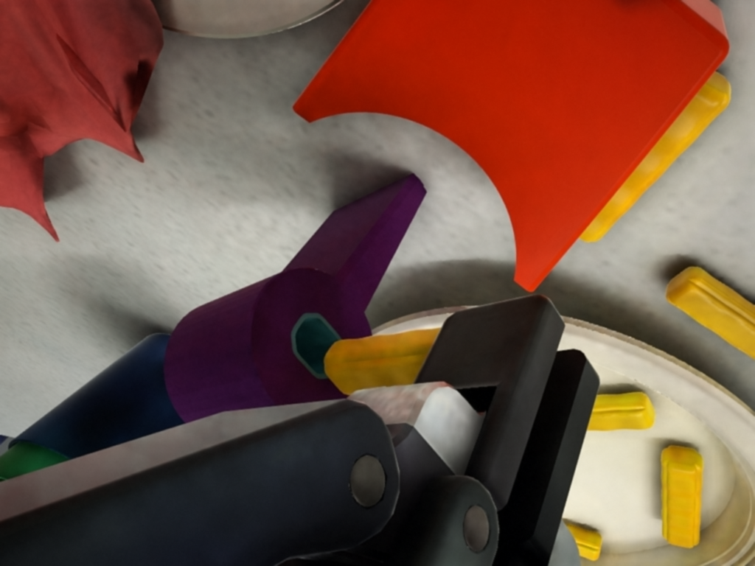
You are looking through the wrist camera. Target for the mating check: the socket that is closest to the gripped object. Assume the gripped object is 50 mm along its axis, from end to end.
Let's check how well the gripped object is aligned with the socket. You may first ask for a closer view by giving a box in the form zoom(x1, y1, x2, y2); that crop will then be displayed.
zoom(270, 270, 450, 450)
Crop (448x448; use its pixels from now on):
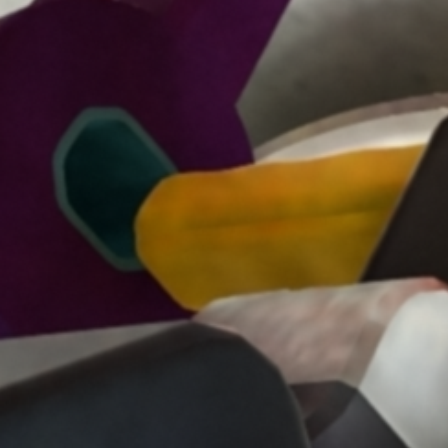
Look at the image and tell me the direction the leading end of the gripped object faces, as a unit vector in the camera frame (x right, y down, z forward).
[-0.69, 0.16, 0.71]
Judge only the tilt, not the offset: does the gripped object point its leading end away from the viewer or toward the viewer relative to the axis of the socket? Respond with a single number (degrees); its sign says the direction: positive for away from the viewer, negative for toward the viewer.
3
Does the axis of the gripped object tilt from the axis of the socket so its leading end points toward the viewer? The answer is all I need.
No
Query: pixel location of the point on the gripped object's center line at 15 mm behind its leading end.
[287, 233]
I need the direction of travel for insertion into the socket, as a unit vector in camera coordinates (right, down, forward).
[-0.71, 0.25, 0.66]
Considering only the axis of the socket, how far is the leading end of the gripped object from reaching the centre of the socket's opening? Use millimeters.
5.9 mm
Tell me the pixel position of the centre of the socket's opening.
[120, 188]
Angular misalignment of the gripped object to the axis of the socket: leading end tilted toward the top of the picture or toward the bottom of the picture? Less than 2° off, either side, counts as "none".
Up
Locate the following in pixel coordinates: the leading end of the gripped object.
[174, 244]
